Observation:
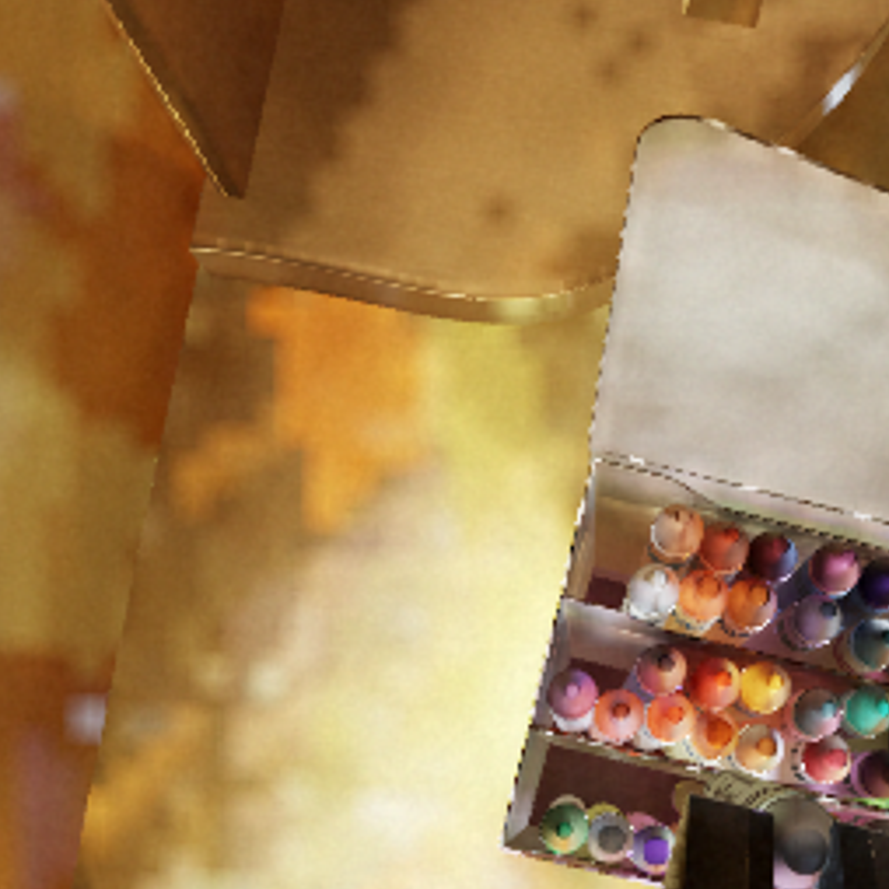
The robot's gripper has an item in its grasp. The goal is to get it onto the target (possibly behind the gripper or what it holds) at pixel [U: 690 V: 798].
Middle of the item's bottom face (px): (730, 797)
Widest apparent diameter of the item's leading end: 57 px
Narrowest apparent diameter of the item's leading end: 55 px
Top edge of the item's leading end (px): (730, 769)
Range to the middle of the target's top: 30.4 cm
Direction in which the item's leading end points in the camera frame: [-0.11, 0.17, 0.98]
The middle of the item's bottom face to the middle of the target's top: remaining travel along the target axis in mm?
Unclear from nearly end-on: probably 91 to 122 mm. A look from the side would help.
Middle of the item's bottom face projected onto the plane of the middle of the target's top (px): (677, 789)
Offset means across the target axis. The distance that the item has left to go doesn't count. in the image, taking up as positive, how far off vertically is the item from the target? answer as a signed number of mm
+2 mm
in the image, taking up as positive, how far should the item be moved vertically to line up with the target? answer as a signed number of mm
-2 mm
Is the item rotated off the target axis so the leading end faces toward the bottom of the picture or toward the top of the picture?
Up
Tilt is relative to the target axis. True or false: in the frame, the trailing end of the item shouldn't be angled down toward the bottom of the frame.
True
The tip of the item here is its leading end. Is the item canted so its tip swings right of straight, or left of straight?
Right
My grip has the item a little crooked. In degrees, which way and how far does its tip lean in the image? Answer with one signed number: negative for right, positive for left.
-2°
